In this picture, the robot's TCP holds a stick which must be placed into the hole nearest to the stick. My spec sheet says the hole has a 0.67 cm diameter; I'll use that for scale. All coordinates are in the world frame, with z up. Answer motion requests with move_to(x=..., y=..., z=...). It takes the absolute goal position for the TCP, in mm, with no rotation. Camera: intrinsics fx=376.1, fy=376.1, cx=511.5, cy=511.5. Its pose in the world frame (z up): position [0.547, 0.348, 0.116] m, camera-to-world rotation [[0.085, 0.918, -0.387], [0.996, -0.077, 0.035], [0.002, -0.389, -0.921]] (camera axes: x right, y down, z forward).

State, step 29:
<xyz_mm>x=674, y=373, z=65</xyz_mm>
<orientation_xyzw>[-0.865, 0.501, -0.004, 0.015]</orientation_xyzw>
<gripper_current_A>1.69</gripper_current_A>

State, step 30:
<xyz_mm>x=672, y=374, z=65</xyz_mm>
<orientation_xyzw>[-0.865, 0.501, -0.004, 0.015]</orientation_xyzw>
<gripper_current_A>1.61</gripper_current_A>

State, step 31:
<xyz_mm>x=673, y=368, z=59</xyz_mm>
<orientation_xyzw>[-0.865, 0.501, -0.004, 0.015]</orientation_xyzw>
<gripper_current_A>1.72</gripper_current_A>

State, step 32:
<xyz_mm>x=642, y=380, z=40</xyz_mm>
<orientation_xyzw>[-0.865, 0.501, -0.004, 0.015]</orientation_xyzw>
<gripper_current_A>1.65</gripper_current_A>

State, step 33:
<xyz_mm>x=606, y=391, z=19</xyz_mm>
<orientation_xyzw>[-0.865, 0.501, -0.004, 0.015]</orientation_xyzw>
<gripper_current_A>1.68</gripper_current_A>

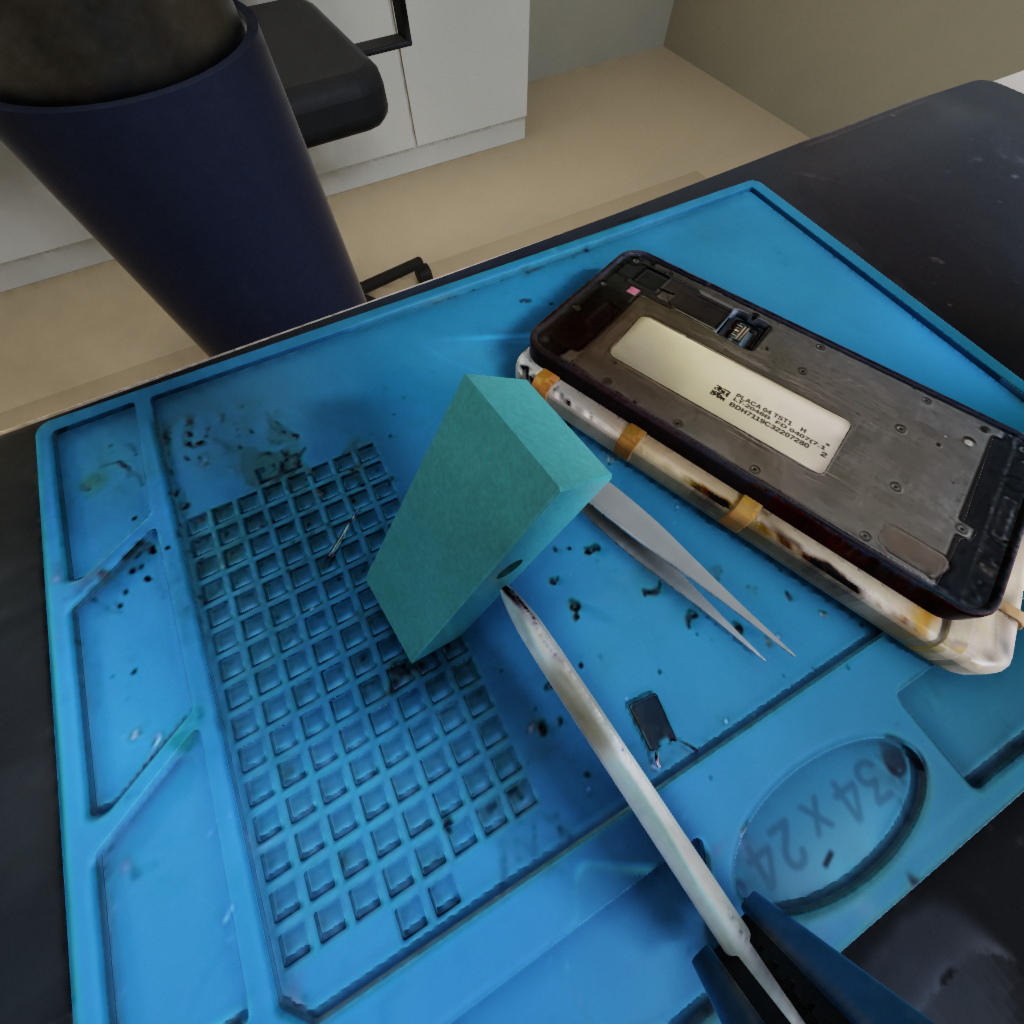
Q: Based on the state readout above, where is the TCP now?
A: x=606, y=391, z=19

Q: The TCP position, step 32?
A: x=642, y=380, z=40

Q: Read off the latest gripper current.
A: 1.68 A
